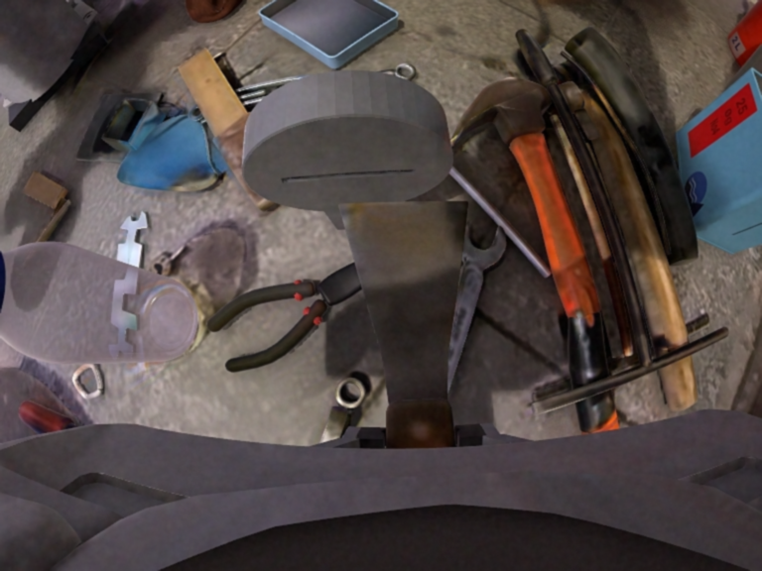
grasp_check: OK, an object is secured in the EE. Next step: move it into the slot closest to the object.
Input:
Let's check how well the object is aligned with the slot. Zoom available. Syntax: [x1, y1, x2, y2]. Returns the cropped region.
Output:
[170, 20, 610, 460]
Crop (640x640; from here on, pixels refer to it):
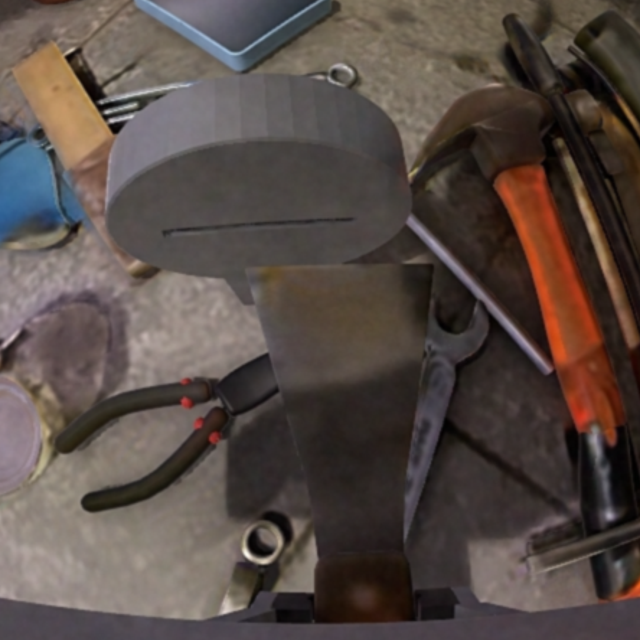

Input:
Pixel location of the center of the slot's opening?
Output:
[259, 226]

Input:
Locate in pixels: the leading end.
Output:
[340, 264]

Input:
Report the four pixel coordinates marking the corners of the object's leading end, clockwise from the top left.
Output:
[246, 266], [432, 262], [432, 265], [246, 269]

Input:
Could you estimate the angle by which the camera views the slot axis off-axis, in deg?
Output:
64°

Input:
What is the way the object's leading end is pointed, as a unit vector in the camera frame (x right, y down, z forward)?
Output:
[-0.04, -0.91, 0.42]

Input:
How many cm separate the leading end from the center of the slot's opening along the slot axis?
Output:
1.75 cm

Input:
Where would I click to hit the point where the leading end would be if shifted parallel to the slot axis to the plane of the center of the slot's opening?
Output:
[335, 217]

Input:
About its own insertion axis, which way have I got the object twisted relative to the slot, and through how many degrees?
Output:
Counterclockwise, through 3 degrees.

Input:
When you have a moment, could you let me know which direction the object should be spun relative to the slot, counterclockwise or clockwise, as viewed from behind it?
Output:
Clockwise

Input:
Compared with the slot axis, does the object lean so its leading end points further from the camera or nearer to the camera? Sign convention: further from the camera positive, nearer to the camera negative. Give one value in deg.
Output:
16

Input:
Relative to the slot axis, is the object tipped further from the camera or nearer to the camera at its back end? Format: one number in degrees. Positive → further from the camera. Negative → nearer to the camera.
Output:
-16

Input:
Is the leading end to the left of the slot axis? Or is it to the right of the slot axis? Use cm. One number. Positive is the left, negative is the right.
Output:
-2.61

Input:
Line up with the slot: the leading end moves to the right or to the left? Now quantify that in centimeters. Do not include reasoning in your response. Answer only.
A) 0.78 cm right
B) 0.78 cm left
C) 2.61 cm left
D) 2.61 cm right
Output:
C

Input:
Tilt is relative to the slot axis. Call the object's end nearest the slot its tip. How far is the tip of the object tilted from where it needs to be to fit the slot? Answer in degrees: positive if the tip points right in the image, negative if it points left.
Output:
+2°

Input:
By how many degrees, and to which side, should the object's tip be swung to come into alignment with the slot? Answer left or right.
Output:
2 degrees, left

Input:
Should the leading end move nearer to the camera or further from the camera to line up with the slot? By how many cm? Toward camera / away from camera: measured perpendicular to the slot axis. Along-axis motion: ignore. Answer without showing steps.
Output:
Further, 0.18 cm
